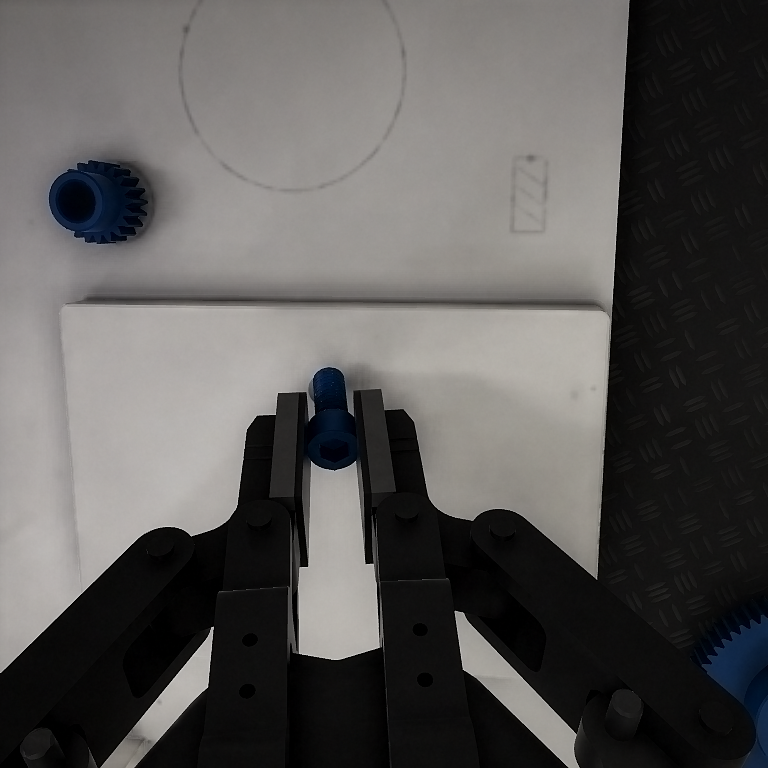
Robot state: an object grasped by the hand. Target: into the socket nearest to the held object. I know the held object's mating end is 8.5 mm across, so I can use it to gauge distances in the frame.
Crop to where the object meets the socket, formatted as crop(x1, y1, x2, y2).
crop(240, 300, 390, 450)
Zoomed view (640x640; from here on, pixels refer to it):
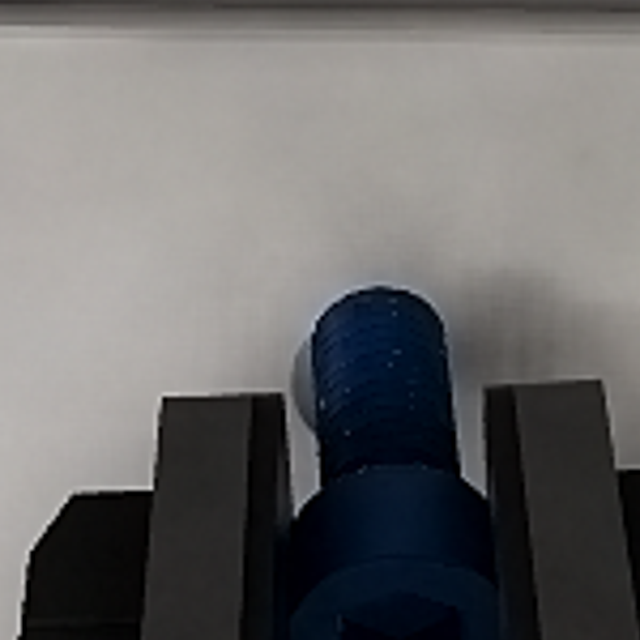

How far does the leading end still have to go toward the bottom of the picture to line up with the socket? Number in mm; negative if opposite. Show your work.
Leading end at (377, 336), socket at (362, 384)
Gap along the axis ≈ 6.6 mm
Pushed straight in, it lands at (397, 316)
Its miss has a component of 68.2 px toward the top of the picture
Scale that way ≈ 15.36 px/mm
Offset = 68.2 / 15.36 = 4.4 mm
Answer: 4.4

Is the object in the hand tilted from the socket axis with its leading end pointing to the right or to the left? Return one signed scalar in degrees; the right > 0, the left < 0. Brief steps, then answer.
Leading end at (377, 336)
20 mm back along its center line: (393, 543)
If it were straight, that would be at (310, 402)
The difference has a component of 72.3 px to the right
At about 17.38 px/mm, that's 72.3 / 17.38 = 4.2 mm
Its tail end leans asin(4.2 / 20) = 12° that way, so its leading end points to the left
Answer: -12

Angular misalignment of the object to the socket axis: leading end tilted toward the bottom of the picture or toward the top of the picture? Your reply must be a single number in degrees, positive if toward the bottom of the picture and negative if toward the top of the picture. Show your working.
Leading end at (377, 336)
20 mm back along its center line: (393, 543)
If it were straight, that would be at (310, 402)
The difference has a component of 148.7 px toward the bottom of the picture
At about 17.21 px/mm, that's 148.7 / 17.21 = 8.6 mm
Its tail end leans asin(8.6 / 20) = 25° that way, so its leading end points toward the top of the picture
Answer: -25
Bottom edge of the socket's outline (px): (363, 453)
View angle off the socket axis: 16 degrees
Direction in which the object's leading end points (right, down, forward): [-0.10, -0.60, 0.80]
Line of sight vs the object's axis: 36 degrees
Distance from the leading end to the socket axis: 5.0 mm
